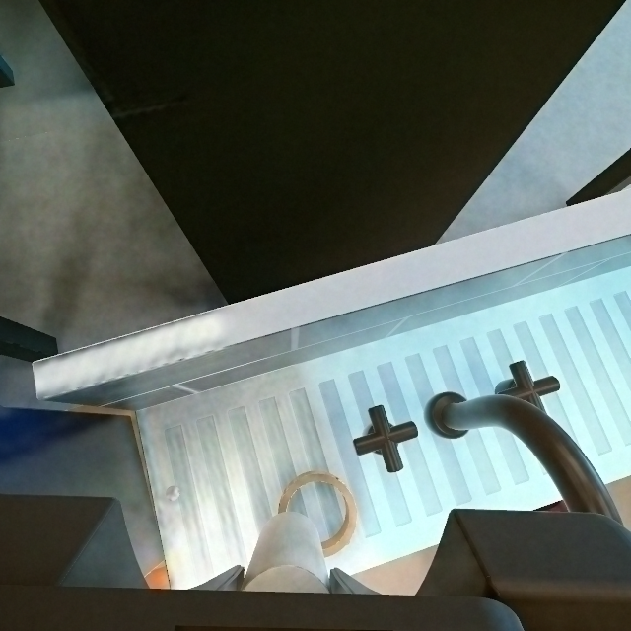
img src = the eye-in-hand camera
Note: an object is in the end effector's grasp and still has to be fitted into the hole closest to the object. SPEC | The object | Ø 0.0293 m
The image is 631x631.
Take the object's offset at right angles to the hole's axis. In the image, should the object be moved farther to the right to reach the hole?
Yes
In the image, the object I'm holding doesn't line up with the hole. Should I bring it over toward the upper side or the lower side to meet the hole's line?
upper
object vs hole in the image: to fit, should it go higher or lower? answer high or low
high
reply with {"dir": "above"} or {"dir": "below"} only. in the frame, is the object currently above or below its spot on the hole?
{"dir": "below"}
